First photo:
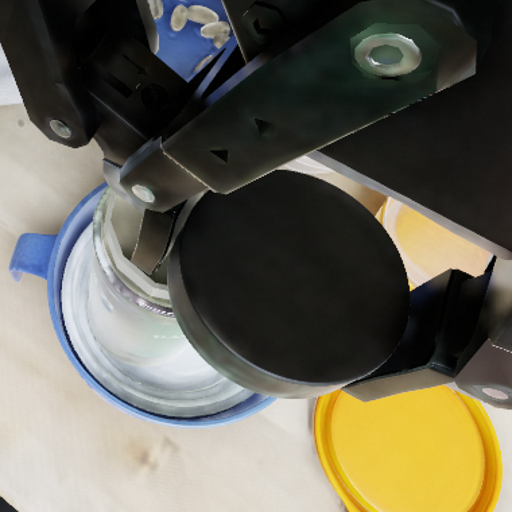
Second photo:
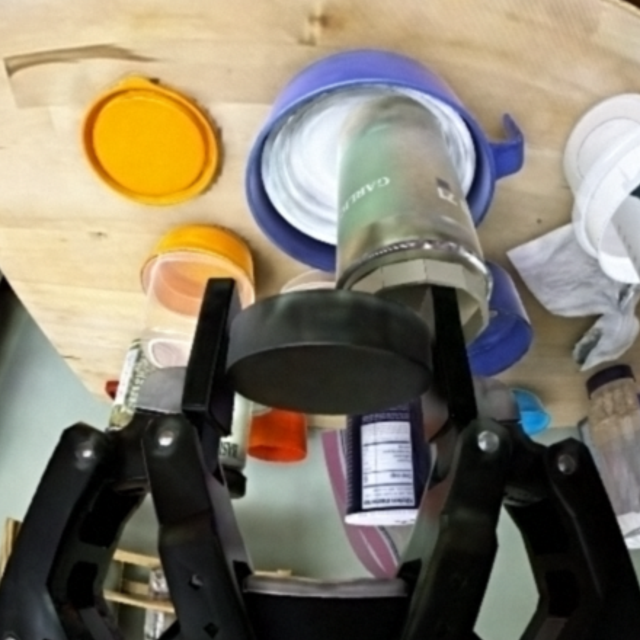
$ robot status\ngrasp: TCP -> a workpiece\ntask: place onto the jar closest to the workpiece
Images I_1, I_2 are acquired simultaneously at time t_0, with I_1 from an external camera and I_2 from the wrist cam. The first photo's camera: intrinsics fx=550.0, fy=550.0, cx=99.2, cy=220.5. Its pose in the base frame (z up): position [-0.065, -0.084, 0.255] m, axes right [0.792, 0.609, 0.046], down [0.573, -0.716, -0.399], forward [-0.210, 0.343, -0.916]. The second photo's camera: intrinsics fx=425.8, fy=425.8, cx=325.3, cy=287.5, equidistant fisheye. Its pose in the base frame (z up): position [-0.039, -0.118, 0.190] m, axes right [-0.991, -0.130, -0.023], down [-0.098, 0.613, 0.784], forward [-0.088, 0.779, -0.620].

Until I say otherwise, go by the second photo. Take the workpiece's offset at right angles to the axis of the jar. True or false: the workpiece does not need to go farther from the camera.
False
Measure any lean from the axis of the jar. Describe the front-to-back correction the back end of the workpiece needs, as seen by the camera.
Leaning toward the camera
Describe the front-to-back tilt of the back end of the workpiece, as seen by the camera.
Leaning away from the camera
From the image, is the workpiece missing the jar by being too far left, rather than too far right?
Yes
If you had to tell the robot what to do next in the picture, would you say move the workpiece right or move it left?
I'd say move it right.
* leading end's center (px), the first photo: [274, 287]
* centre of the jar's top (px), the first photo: [187, 216]
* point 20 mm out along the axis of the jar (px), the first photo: [203, 181]
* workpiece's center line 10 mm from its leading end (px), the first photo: [291, 270]
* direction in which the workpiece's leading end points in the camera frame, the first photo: [-0.09, 0.47, 0.88]
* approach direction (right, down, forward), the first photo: [-0.05, 0.40, 0.92]
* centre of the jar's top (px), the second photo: [417, 327]
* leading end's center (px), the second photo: [330, 341]
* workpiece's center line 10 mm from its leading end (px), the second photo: [329, 379]
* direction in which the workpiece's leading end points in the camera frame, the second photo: [0.02, -0.84, 0.54]
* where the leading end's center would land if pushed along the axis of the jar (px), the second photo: [330, 302]
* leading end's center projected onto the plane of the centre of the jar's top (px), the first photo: [257, 301]
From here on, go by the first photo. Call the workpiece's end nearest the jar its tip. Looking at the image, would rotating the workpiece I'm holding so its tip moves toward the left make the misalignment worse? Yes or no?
Yes
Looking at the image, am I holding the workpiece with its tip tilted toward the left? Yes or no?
Yes
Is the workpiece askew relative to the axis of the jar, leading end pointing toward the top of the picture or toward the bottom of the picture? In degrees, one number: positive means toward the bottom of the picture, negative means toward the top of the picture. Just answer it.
5
